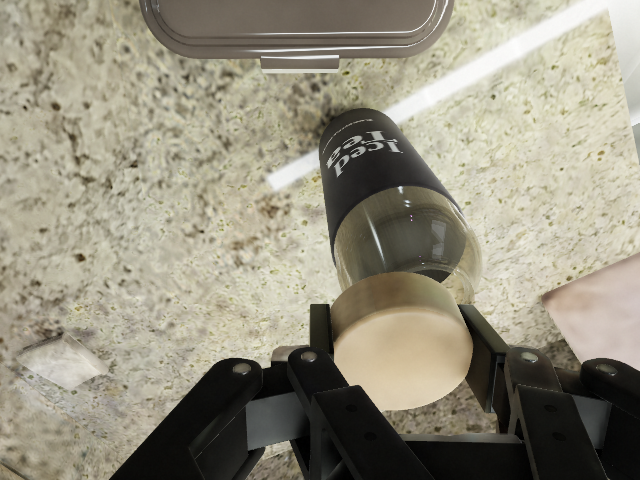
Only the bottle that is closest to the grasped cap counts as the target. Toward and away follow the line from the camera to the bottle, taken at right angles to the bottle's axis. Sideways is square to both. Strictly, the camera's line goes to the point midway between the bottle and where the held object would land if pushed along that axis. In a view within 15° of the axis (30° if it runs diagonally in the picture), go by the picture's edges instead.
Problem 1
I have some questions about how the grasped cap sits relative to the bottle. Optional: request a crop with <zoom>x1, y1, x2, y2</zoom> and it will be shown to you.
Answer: <zoom>270, 180, 570, 480</zoom>
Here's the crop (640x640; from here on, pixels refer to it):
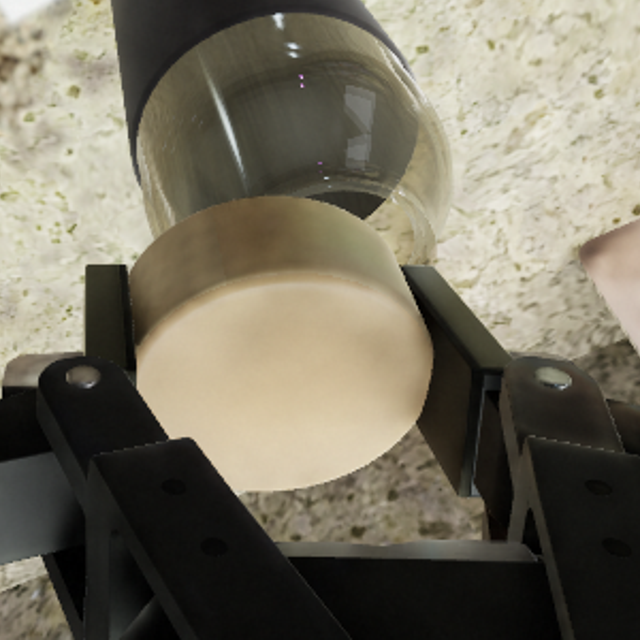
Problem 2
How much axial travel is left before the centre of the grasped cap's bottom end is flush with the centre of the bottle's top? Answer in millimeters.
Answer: 12.4 mm
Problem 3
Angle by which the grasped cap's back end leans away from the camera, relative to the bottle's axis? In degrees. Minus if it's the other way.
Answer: 1.5
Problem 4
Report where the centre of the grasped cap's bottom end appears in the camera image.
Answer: (258, 304)
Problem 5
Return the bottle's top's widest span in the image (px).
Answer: 218 px
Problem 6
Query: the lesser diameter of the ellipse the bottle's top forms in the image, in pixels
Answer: 166 px
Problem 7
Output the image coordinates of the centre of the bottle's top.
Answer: (330, 271)
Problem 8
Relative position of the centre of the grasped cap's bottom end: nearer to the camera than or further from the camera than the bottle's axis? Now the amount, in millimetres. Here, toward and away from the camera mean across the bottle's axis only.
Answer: Nearer, 8.4 mm
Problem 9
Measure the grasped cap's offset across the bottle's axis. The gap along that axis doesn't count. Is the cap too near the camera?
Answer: Yes
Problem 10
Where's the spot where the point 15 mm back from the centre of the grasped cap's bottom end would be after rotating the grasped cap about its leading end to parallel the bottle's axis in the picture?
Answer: (275, 363)
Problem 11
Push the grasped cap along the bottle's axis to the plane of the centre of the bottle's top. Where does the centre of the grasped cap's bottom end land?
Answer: (246, 262)
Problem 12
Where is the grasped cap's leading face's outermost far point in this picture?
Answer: (293, 397)
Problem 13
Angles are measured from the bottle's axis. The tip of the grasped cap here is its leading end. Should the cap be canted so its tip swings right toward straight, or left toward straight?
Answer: Left
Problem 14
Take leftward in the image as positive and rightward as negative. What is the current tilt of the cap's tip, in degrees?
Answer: -2.2°
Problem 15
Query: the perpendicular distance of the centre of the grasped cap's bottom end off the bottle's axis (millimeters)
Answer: 16.7 mm
